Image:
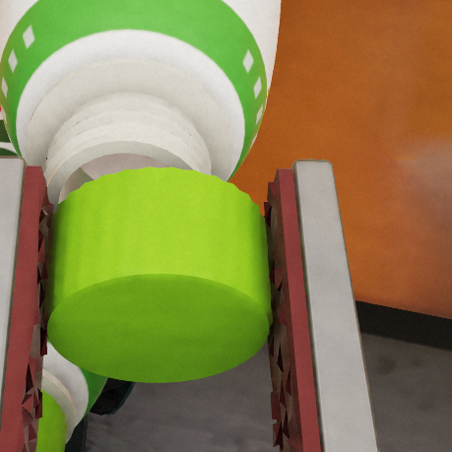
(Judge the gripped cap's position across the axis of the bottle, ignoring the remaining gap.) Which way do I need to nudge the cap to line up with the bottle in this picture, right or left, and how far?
Left, 4.8 mm

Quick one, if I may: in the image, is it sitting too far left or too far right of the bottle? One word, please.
right

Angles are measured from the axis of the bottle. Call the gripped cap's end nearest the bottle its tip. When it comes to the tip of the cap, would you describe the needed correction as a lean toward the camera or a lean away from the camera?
Away

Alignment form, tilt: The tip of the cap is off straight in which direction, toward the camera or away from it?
The tip is off straight by 16° toward the camera.

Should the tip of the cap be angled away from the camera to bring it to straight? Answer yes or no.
yes
